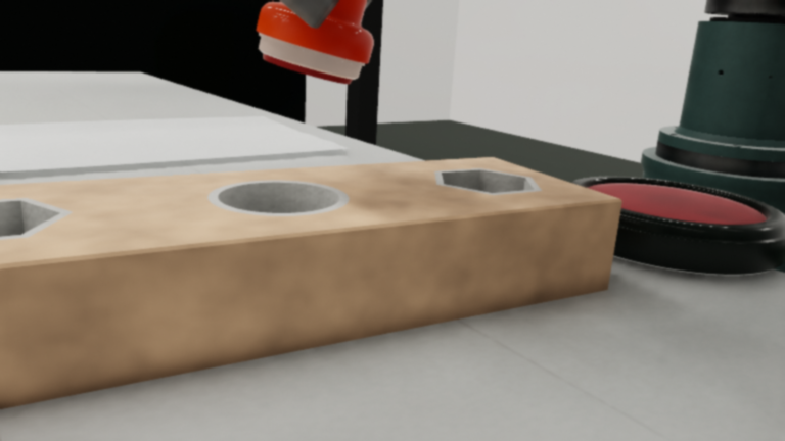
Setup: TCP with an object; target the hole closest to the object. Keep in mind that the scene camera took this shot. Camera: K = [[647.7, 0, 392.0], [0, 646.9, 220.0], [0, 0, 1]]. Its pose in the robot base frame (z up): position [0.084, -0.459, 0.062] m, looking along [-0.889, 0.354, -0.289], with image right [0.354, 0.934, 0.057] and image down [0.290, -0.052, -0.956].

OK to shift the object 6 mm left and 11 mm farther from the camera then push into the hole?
No. That move goes the wrong way. Tilt the object's rear end 13 degrees left, pivoting on its leading end. Move the object 6 mm left and 11 mm closer to the camera. Then push it straight in.
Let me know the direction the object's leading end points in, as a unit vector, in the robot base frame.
[-0.05, -0.22, -0.97]
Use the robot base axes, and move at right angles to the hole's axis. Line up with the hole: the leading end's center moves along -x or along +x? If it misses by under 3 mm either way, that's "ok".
+x
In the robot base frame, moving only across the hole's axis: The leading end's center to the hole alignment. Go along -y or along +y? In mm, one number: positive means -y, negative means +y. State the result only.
8
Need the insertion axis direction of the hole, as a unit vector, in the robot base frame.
[0.00, 0.00, -1.00]
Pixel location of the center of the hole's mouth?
[279, 196]
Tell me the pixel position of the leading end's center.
[307, 71]
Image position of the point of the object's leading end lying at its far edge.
[306, 67]
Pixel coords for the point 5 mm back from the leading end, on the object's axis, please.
[312, 49]
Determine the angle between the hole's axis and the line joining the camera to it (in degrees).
75 degrees
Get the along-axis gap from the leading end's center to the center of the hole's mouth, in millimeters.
27 mm
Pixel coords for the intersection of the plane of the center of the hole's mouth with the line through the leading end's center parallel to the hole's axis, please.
[305, 185]
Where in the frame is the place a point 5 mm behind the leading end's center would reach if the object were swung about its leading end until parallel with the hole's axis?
[307, 48]
